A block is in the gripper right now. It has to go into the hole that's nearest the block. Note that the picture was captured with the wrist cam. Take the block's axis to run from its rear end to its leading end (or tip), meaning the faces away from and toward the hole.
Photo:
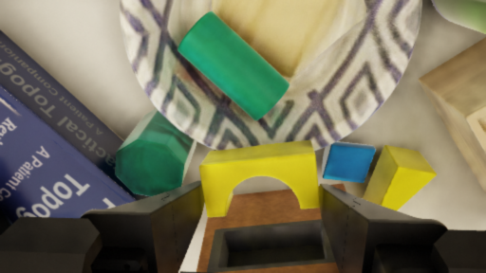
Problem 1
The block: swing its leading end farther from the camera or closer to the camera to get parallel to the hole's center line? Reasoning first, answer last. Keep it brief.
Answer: If it were straight, the block would be seen about 54° from end-on
It's seen about 66° from end-on
Its rear end leans 66 - 54 = 12° farther from the camera, so its leading end points closer to the camera
Answer: Farther

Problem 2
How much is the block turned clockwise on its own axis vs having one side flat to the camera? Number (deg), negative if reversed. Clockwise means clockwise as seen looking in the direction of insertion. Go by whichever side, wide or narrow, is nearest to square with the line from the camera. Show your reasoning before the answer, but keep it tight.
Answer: Across its leading end, its midline runs from (212, 207) to (318, 197)
Square to the camera, that would run from (211, 209) to (317, 195)
So it's rolled about 5° clockwise
Answer: 5

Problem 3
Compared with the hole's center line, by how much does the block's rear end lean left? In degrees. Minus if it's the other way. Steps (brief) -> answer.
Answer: Leading end at (264, 202)
30 mm back along its center line: (257, 151)
If it were straight, that would be at (256, 156)
The difference has a component of 1.7 px right
At about 1.85 px/mm, that's 1.7 / 1.85 = 0.9 mm
Its rear end leans asin(0.9 / 30) = 2° that way, so its leading end points left
Answer: -2

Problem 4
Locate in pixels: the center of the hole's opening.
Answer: (271, 244)

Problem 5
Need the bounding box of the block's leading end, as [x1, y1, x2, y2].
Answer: [207, 187, 321, 218]

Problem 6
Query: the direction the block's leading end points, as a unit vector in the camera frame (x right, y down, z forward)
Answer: [0.14, 0.96, 0.23]

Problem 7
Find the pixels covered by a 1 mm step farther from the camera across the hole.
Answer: 1.2

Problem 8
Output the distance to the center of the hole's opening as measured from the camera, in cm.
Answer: 23.1 cm

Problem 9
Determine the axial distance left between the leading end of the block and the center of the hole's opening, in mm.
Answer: 30.4 mm

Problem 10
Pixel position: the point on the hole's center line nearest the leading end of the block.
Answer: (264, 203)

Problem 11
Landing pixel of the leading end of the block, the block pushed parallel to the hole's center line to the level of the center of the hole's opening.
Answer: (271, 243)
